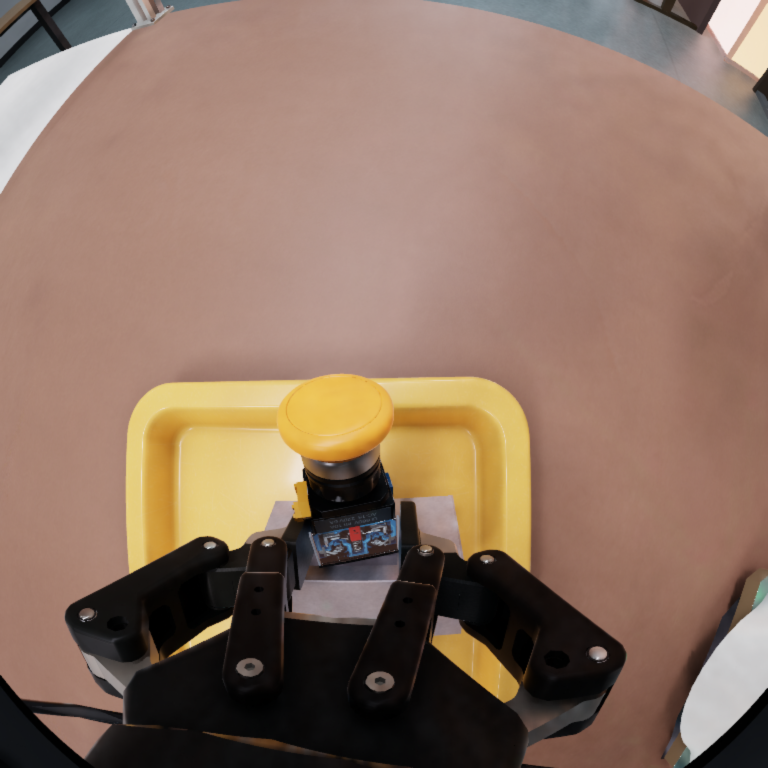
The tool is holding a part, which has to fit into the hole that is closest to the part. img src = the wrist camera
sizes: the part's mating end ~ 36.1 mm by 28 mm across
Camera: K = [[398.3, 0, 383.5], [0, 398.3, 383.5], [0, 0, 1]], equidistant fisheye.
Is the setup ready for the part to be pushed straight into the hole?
Not yet. Swing the part's rear end 13° away from the viewer, pivoting on its leading end. Twist it 14° clockwise, as seen from its rear end. Then slide it straight in.
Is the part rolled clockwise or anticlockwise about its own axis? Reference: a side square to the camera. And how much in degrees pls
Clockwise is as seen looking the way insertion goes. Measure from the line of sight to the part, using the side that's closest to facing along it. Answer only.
Anticlockwise, 3°
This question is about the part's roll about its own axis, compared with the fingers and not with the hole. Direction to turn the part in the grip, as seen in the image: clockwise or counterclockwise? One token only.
clockwise
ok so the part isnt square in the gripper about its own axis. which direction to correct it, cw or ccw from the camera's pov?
cw
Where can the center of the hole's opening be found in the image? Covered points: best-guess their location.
[355, 541]
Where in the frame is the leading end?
[354, 535]
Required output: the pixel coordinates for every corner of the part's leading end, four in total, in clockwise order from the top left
[312, 518], [385, 504], [400, 552], [319, 568]
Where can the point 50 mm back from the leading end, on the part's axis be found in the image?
[342, 461]
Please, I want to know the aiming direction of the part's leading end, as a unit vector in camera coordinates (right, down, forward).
[0.04, 0.82, 0.58]
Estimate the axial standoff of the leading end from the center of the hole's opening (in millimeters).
4 mm
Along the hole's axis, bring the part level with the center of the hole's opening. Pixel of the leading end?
[355, 540]
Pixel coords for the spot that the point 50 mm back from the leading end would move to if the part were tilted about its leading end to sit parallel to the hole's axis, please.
[339, 443]
